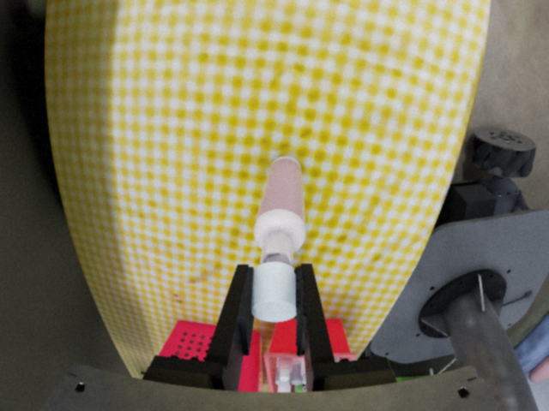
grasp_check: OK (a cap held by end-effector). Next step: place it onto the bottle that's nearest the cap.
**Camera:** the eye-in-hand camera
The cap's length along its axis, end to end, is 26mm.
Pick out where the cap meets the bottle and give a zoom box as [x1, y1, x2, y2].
[240, 240, 340, 340]
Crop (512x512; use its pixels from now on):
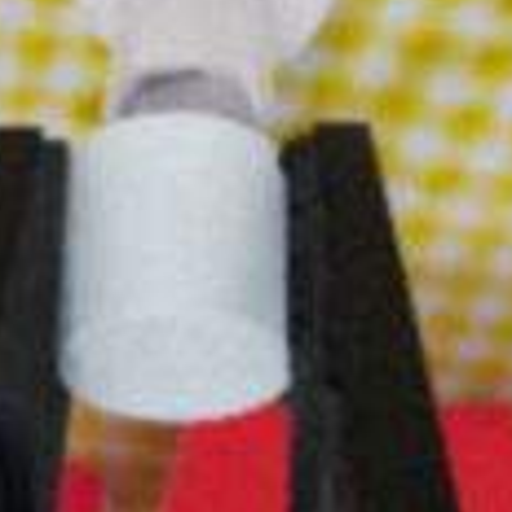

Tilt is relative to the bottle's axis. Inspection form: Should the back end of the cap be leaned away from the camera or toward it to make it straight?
The back end should be leaned 10° toward the camera.

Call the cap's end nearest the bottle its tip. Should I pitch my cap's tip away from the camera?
Yes.

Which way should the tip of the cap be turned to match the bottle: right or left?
Right

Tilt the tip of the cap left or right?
Right

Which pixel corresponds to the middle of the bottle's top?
[187, 120]

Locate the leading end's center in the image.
[178, 177]

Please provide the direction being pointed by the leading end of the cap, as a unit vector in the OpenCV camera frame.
[0.01, -0.65, 0.76]

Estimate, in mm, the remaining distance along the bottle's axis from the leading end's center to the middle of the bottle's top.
10 mm

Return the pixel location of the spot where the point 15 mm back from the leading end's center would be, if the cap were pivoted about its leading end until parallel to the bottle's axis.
[167, 272]

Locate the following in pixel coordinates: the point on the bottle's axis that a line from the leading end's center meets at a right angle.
[181, 178]

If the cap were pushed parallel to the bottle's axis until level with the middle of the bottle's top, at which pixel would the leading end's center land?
[185, 119]

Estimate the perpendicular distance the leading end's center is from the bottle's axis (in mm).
0
